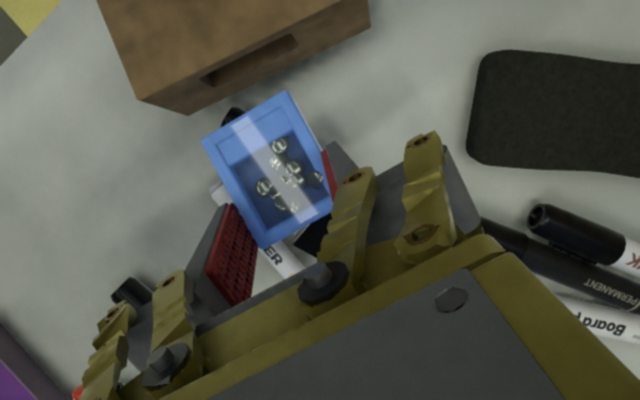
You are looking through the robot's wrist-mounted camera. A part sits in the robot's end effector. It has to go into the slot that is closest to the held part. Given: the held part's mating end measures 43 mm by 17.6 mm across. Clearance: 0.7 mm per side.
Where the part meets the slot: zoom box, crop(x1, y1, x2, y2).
crop(80, 0, 420, 340)
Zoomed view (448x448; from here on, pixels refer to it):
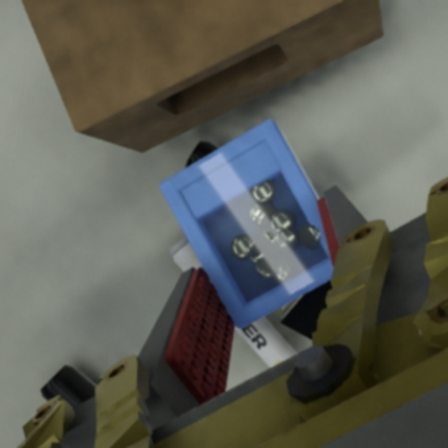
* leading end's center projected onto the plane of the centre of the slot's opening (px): x=194, y=93
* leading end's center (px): x=219, y=154
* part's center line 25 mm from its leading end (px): x=256, y=220
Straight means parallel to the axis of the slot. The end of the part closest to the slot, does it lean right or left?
It leans left.
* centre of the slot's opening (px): x=223, y=81
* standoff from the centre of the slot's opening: 22.1 mm
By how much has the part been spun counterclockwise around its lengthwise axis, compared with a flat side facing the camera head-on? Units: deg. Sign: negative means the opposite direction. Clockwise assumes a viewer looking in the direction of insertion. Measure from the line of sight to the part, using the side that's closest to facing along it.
9
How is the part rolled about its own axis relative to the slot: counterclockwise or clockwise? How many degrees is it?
3 degrees clockwise
